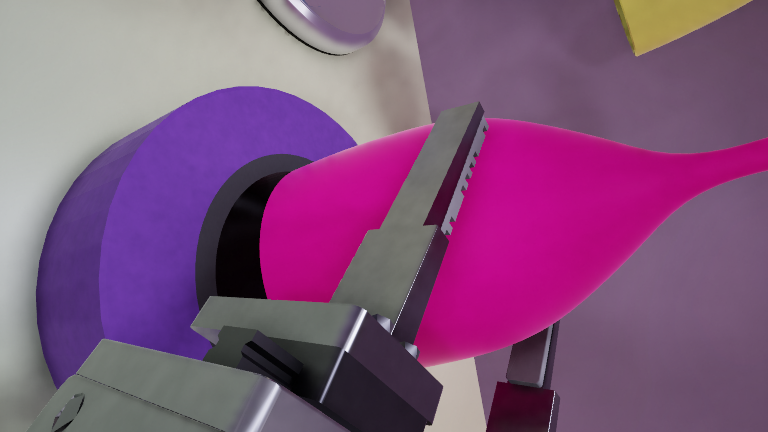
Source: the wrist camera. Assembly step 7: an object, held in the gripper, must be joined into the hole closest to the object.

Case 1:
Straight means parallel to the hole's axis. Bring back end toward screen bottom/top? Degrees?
Toward screen bottom, 5°
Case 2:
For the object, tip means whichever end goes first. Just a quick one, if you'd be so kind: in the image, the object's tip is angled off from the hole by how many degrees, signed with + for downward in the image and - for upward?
+5°
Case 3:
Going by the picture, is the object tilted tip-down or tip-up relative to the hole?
tip-down
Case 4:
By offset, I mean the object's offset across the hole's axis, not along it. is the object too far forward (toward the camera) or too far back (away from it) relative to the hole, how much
too far back, 1 mm
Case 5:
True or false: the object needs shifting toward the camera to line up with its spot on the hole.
True
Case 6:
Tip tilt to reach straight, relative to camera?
5° away from the camera.
